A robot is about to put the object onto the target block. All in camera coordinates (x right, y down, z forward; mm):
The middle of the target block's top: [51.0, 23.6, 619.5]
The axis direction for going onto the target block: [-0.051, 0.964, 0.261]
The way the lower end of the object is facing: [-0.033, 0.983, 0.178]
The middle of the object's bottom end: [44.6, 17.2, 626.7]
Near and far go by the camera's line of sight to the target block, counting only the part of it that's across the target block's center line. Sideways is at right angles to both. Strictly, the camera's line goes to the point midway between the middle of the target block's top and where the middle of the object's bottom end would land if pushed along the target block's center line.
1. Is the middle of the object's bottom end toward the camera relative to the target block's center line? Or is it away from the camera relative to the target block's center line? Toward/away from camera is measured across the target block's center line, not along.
Away
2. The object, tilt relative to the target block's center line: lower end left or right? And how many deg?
Right, 2 degrees
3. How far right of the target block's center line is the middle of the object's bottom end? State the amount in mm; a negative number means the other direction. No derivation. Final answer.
-7.4
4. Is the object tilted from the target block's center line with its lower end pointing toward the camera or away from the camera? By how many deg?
Toward, 5 degrees
